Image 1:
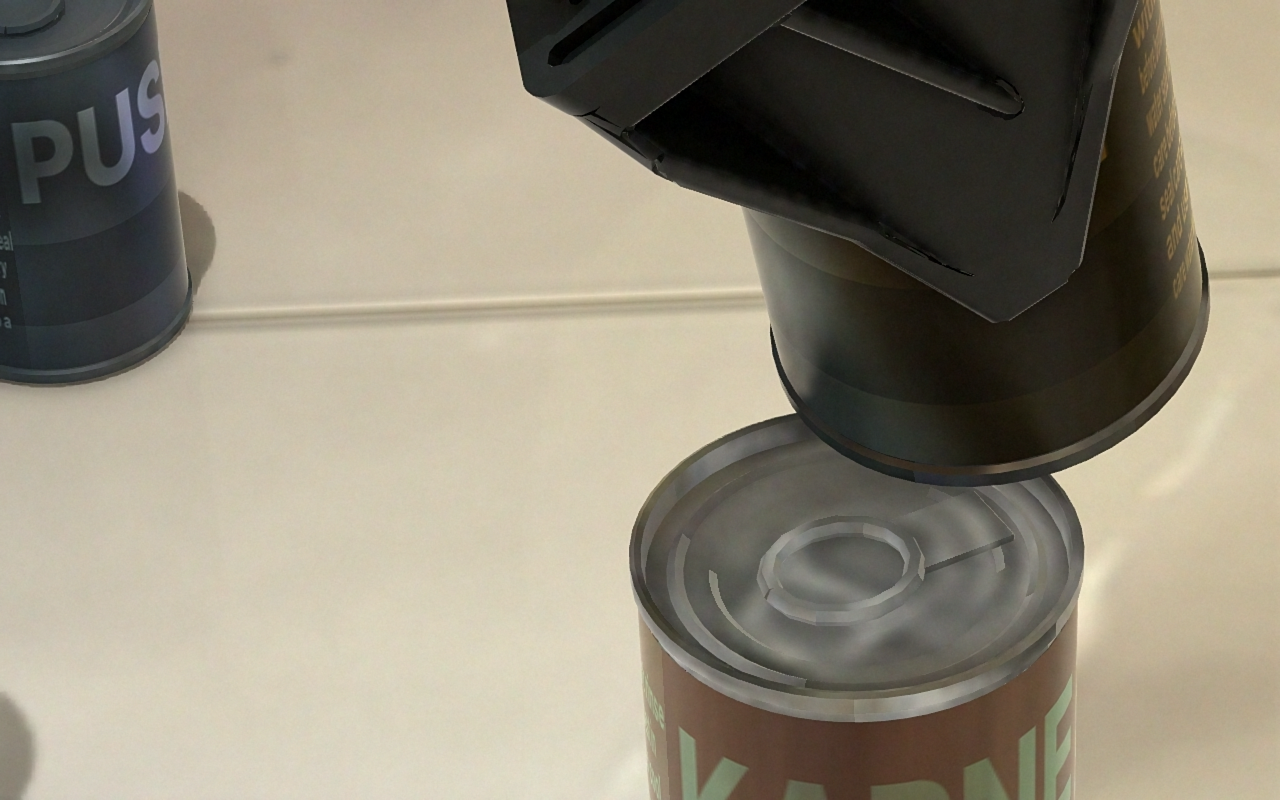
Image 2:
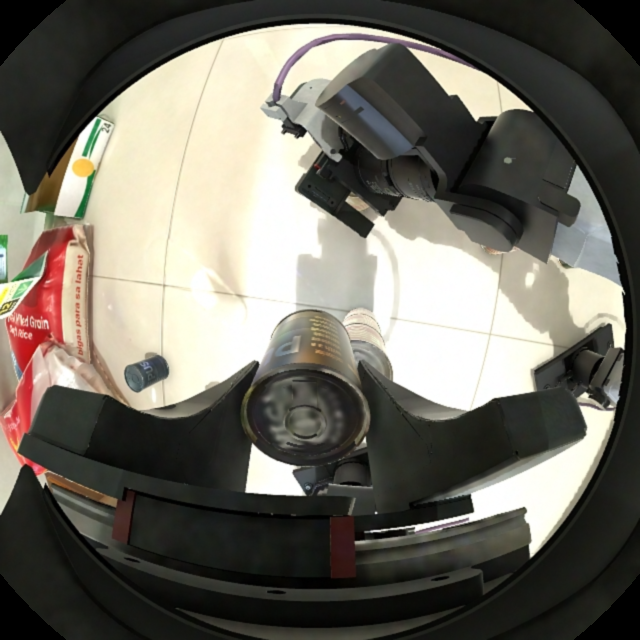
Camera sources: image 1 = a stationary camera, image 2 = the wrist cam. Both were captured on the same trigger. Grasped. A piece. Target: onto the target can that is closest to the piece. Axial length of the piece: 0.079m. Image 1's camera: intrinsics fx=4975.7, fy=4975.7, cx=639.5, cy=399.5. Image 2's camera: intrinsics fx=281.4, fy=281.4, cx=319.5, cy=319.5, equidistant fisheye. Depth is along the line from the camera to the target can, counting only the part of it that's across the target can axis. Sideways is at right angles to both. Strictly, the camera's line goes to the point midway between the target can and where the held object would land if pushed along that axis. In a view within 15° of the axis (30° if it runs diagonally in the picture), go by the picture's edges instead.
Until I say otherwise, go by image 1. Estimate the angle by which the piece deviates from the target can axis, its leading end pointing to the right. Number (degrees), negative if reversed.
8
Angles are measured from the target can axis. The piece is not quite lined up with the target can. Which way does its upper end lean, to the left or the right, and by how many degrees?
To the left, 8°
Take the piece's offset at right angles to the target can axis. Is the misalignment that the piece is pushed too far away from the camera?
Yes
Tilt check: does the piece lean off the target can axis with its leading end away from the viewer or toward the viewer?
away
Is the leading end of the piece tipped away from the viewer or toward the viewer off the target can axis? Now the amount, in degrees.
away, 11 deg
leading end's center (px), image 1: (990, 317)
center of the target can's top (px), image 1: (856, 545)
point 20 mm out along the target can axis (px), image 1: (853, 412)
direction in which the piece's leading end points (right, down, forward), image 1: [0.19, 0.64, 0.74]
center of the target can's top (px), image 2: (354, 377)
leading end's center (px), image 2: (310, 348)
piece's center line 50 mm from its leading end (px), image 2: (307, 388)
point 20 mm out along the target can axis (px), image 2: (353, 388)
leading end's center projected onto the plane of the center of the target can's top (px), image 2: (312, 345)
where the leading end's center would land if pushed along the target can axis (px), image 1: (990, 371)
